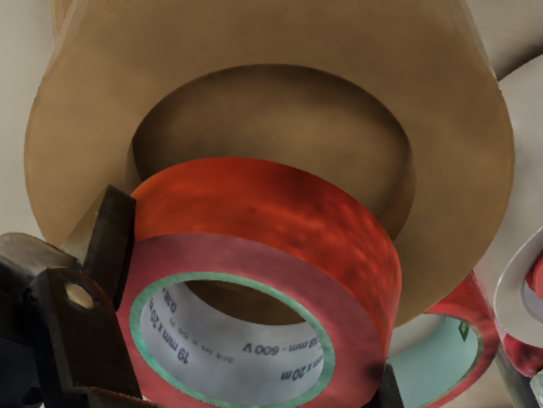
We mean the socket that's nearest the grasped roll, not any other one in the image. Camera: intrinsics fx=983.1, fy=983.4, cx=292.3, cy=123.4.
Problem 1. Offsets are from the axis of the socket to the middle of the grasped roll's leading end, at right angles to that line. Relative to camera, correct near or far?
Near
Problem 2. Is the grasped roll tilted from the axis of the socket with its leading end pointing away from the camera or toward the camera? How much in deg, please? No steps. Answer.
toward, 5°
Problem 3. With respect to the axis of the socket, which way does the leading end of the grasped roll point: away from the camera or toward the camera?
toward
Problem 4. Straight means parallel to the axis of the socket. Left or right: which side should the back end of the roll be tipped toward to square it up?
Right
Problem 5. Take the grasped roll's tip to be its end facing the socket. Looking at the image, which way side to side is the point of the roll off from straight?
Right
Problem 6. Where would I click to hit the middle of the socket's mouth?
[270, 187]
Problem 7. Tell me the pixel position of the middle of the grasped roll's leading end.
[257, 264]
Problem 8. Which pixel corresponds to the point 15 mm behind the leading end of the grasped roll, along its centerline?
[238, 326]
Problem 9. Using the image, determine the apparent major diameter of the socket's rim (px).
292 px
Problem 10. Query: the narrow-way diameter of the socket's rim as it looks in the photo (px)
229 px
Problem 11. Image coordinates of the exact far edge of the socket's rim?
[269, 295]
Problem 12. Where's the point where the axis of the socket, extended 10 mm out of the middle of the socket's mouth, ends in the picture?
[270, 221]
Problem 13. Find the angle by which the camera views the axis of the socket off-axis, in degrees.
37°
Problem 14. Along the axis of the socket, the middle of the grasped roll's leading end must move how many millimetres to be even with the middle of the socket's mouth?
8.6 mm
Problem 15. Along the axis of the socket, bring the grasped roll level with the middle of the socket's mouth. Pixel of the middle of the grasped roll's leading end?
[257, 234]
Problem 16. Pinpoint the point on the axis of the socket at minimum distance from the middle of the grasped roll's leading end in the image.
[270, 216]
